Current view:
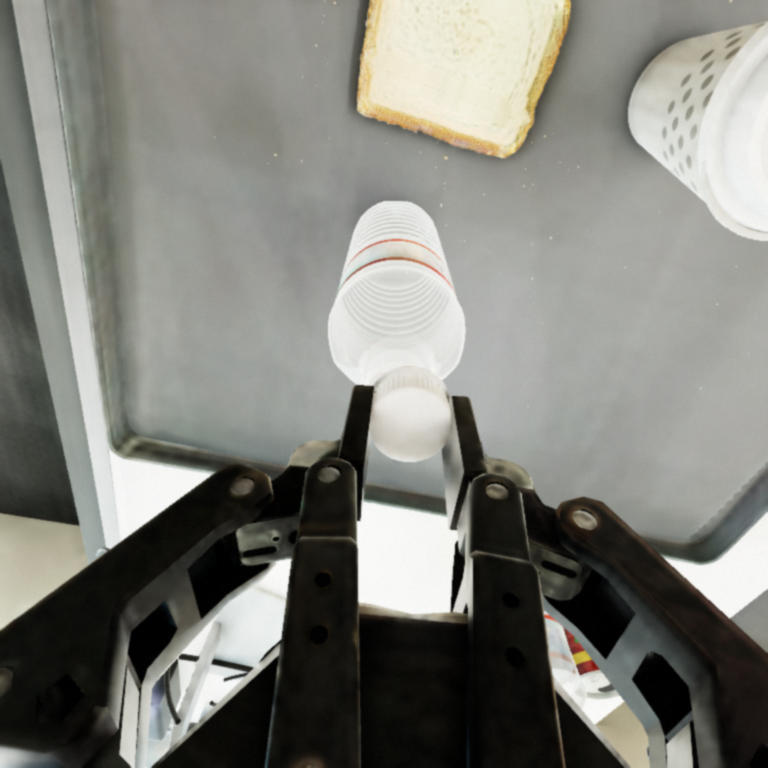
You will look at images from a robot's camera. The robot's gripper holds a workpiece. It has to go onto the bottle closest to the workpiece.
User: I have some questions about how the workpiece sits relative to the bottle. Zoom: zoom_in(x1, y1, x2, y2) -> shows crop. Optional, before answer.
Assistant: zoom_in(340, 300, 490, 450)
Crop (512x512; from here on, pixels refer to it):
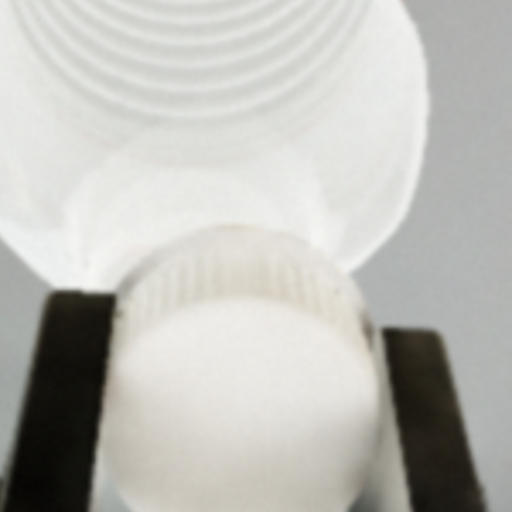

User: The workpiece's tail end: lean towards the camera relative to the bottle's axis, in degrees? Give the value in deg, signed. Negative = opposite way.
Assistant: 11

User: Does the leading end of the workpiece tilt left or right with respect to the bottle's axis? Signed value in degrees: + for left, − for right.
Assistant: 1

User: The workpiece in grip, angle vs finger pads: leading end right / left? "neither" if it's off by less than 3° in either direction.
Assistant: neither

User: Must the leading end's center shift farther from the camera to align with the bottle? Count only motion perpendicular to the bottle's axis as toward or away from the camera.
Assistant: yes
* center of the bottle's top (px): [190, 326]
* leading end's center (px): [234, 355]
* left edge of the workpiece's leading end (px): [93, 356]
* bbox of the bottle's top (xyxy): [82, 234, 298, 411]
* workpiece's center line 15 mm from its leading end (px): [239, 426]
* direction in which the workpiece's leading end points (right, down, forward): [0.02, -0.38, 0.93]
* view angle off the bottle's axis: 35°
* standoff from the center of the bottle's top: 8.4 mm
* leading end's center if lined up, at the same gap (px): [189, 375]
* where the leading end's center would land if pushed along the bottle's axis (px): [232, 306]
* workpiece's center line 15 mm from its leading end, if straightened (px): [236, 454]
